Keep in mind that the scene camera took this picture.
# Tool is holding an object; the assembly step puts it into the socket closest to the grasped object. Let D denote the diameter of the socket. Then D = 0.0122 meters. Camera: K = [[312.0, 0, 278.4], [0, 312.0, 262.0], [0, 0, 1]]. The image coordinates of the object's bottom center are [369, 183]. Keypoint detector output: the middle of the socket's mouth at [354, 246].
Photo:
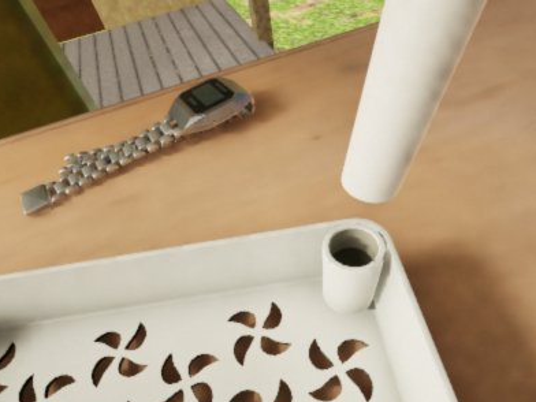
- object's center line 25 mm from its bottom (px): [416, 50]
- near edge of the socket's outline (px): [351, 266]
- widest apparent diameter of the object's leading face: 58 px
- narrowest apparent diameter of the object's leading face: 38 px
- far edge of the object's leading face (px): [372, 165]
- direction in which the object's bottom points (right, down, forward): [-0.03, 0.56, 0.82]
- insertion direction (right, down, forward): [0.12, 0.56, 0.82]
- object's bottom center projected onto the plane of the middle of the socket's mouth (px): [360, 238]
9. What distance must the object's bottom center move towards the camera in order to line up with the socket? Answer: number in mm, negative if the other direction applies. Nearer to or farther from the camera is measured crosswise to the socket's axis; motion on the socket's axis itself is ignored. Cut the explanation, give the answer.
3
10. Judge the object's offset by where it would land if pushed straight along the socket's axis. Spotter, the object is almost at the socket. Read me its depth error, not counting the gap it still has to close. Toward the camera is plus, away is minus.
-3 mm
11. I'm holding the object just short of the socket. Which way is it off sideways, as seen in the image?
Right.
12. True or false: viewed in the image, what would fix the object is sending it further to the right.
False
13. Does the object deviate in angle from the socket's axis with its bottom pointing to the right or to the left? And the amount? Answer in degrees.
left, 8°
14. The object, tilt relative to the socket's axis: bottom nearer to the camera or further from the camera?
nearer
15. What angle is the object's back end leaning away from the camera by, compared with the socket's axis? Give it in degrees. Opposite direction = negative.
2
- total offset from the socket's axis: 3 mm
